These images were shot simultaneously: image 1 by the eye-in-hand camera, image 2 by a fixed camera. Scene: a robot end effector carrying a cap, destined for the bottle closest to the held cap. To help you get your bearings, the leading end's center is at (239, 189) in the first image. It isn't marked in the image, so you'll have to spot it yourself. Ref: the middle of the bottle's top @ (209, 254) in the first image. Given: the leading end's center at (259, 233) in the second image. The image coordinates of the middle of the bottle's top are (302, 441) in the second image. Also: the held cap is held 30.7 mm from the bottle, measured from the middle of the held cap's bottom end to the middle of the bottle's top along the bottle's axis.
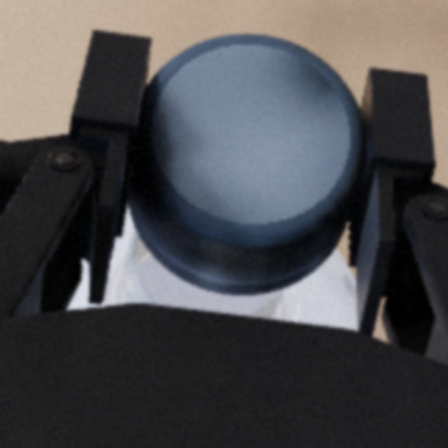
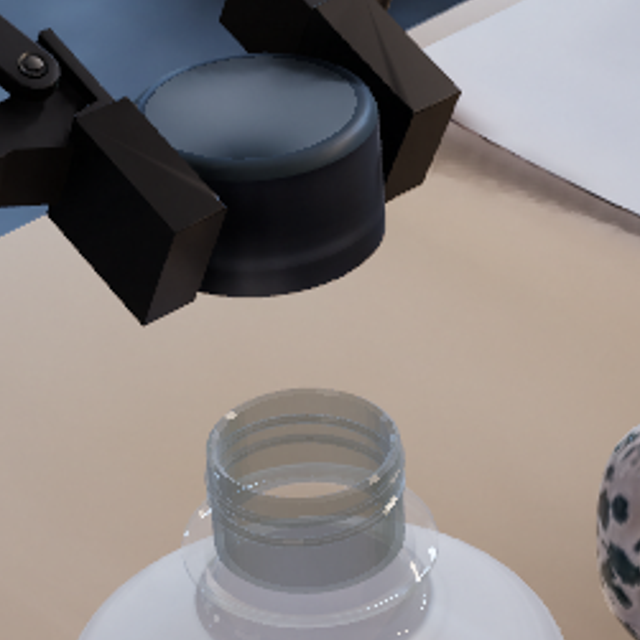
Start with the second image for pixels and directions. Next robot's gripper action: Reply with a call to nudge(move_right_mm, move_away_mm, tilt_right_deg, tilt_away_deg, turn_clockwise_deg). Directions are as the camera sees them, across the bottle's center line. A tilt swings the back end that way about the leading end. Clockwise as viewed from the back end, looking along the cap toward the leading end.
nudge(3.5, -1.7, 0, -2, 0)
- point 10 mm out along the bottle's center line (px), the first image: (215, 227)
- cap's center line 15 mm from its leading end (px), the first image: (249, 140)
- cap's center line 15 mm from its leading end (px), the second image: (251, 126)
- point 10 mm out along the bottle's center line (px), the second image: (298, 377)
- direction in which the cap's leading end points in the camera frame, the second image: [0.10, 0.85, 0.52]
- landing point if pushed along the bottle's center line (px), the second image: (274, 435)
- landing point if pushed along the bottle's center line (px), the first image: (217, 277)

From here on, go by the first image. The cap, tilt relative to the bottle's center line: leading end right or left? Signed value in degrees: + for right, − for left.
1
